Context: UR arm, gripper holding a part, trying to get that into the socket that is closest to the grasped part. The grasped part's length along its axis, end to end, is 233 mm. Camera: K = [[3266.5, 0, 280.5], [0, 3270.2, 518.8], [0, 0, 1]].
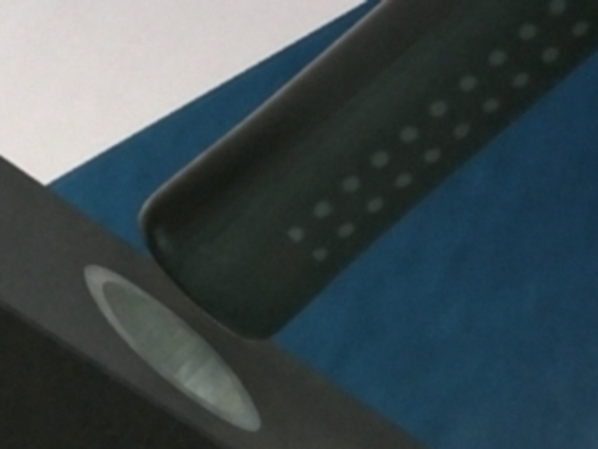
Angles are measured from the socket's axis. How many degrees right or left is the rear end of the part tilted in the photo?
4° right.

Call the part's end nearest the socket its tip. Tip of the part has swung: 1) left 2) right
1

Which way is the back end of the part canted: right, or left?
It's canted right.

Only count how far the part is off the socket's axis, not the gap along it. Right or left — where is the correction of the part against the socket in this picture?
Right

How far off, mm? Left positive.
4 mm
